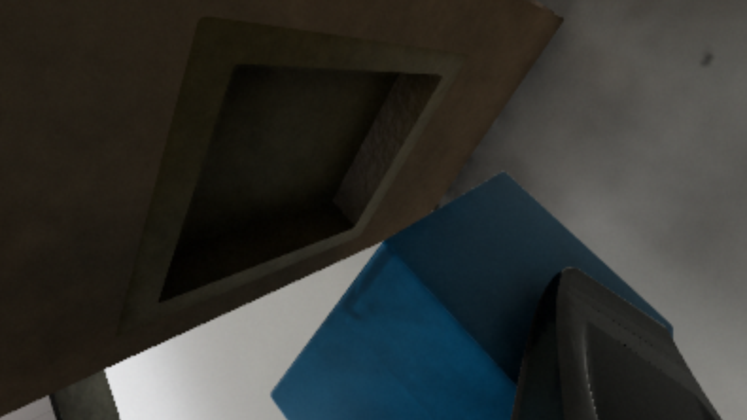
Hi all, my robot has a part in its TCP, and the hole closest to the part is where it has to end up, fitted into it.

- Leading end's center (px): (397, 270)
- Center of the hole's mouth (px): (316, 176)
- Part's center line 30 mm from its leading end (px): (497, 380)
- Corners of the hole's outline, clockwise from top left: (234, 63), (443, 74), (354, 228), (157, 303)
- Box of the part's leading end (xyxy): [266, 168, 503, 395]
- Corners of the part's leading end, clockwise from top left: (382, 239), (503, 168), (404, 286), (266, 395)
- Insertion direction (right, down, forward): [-0.68, -0.64, 0.35]
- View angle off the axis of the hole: 61°
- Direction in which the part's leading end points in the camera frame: [-0.69, -0.67, 0.26]
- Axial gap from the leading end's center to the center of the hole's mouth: 23.8 mm
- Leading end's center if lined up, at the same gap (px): (389, 257)
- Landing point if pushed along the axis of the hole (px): (332, 198)
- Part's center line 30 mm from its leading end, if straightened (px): (497, 383)
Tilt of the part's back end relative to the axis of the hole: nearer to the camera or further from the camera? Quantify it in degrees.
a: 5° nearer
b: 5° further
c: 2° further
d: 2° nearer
b
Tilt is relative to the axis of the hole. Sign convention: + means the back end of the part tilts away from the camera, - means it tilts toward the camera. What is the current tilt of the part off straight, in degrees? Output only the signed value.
+5
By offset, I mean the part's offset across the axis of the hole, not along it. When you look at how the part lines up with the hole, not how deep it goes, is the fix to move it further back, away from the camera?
No
